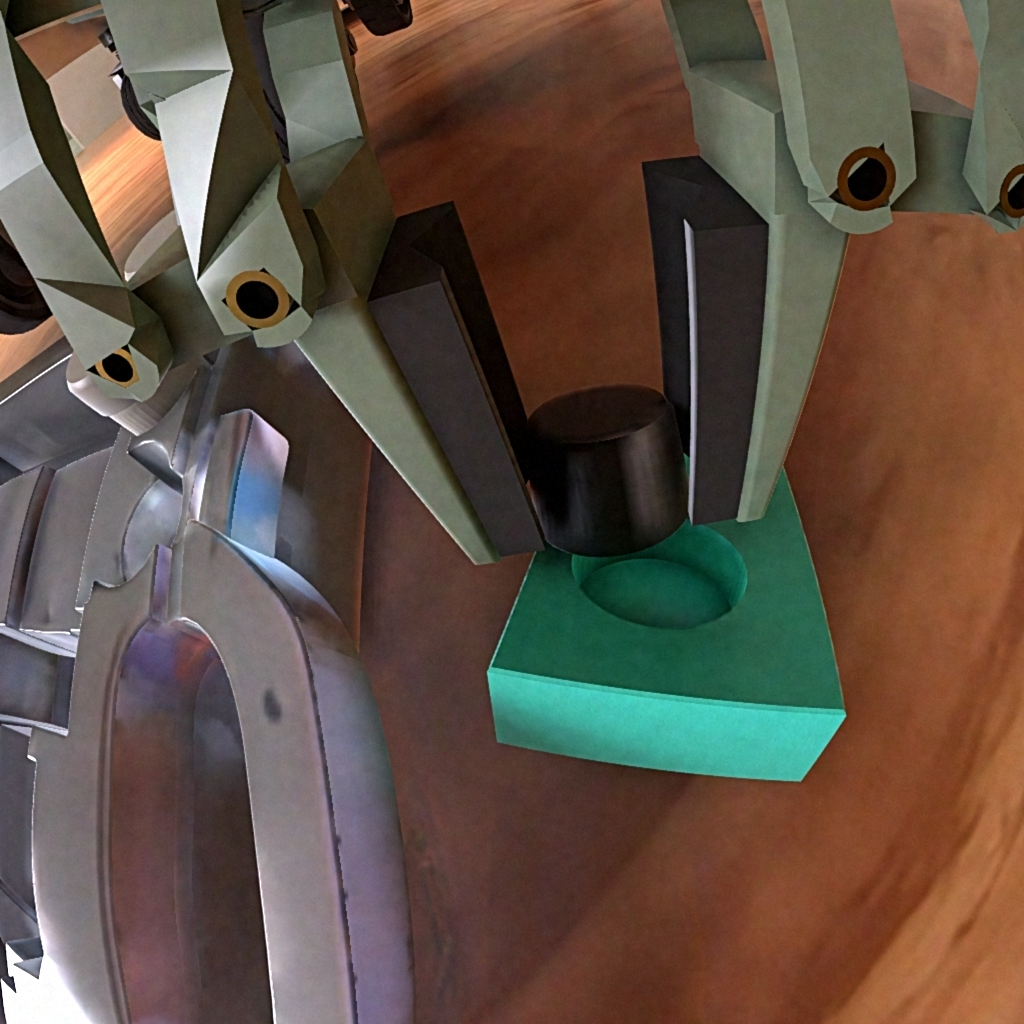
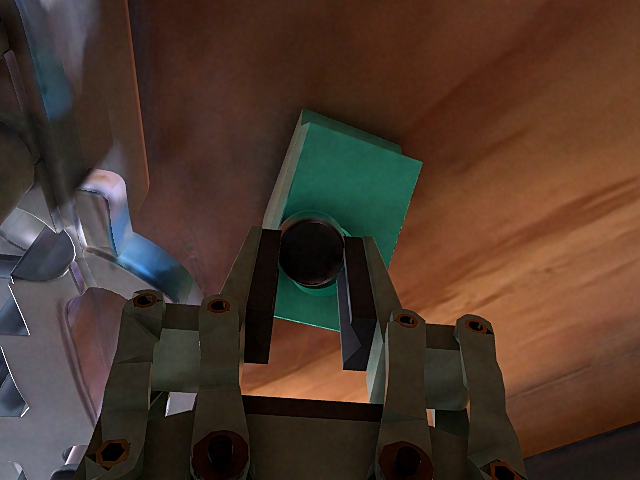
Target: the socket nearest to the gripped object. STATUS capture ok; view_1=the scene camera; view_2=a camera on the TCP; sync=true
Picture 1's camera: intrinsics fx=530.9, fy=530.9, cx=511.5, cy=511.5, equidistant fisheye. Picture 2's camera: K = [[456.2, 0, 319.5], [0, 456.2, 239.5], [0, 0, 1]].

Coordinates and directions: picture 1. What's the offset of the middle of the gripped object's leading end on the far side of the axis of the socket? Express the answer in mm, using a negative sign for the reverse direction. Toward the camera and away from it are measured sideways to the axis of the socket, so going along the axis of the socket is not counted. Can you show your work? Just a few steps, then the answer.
Picture 1: leading end at x=613, y=507, socket at x=660, y=563
Picture 2: leading end at x=310, y=244, socket at x=323, y=260
Let g be the gap along the axis, d the offset away from picture 1's camera, and s the offset to the right in picture 1
s ≈ -9.6 mm
In picture 1 it looks 8.8 mm out along the axis: 0.78 g + 0.62 d + 0.04 s = 8.8
In picture 2 it looks -1.3 mm across the axis (down is positive): -0.91 d - 0.42 s = -1.3
Solving: g = 7.1 mm, d = 5.9 mm
Final answer: 5.9
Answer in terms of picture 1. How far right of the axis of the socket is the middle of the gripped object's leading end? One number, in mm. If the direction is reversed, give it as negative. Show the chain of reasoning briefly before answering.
Leading end at x=613, y=507, socket at x=660, y=563
Gap along the axis ≈ 7.1 mm
Pushed straight in, it lands at x=611, y=538
Its miss has a component of 51.6 px left
Scale that way ≈ 5.39 px/mm
Offset = 51.6 / 5.39 = 9.6 mm
Final answer: -9.6
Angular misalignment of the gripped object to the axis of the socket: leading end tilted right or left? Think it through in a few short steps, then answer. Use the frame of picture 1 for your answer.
Leading end at x=613, y=507
10 mm back along its center line: x=605, y=460
If it were straight, that would be at x=615, y=459
The difference has a component of 10.5 px left
At about 5.78 px/mm, that's 10.5 / 5.78 = 1.8 mm
Its tail end leans asin(1.8 / 10) = 10° that way, so its leading end points right
Final answer: right
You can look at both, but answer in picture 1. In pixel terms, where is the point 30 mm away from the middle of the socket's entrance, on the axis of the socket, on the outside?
x=679, y=407
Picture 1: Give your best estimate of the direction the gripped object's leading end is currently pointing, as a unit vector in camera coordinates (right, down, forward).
[0.24, 0.81, 0.53]
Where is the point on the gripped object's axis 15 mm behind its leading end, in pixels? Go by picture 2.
x=311, y=251
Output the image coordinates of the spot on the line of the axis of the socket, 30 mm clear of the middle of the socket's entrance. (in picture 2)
x=343, y=276
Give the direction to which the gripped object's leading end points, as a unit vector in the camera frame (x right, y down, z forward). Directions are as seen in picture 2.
[-0.05, -0.15, 0.99]
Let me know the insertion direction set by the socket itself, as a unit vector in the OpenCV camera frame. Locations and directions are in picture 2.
[-0.23, -0.16, 0.96]
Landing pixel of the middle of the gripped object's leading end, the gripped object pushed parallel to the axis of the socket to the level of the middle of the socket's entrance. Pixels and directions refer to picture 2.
x=306, y=242
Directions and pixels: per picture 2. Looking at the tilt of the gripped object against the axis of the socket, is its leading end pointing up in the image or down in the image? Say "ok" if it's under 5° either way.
ok
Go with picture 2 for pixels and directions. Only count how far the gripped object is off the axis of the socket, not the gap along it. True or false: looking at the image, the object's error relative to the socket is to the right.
False
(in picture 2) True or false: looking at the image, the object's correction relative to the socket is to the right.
True
